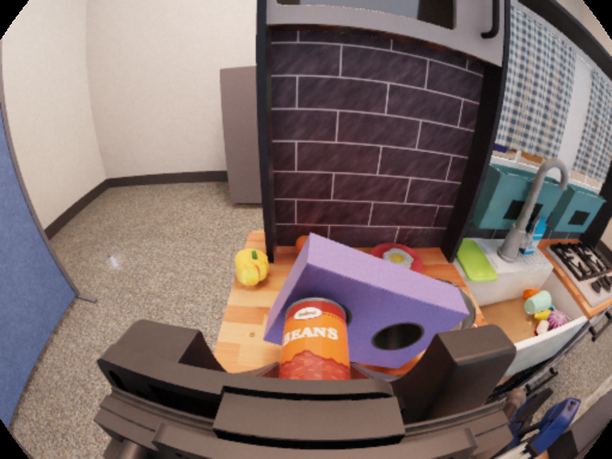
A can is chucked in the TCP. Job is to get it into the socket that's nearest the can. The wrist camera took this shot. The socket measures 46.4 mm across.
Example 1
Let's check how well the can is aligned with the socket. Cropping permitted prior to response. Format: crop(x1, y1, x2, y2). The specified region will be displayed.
crop(190, 250, 390, 450)
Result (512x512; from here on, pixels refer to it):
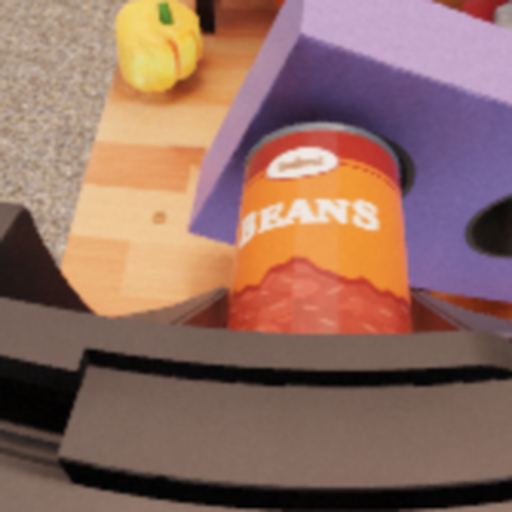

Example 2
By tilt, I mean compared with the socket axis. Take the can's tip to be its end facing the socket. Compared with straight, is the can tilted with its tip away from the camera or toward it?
It's tilted with its tip away from the camera.

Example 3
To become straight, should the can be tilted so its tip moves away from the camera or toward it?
It should be tilted so its tip moves toward the camera.

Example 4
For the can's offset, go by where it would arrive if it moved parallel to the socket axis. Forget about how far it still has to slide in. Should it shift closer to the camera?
No

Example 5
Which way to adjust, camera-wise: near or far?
Far.

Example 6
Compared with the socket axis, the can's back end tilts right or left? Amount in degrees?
1.8 degrees right
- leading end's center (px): [322, 173]
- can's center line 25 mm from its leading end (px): [320, 245]
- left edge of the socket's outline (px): [261, 173]
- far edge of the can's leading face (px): [320, 218]
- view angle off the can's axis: 50.6 degrees
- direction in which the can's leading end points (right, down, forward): [0.04, -0.50, 0.86]
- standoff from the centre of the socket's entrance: 9.8 mm
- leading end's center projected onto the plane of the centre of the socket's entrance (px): [323, 147]
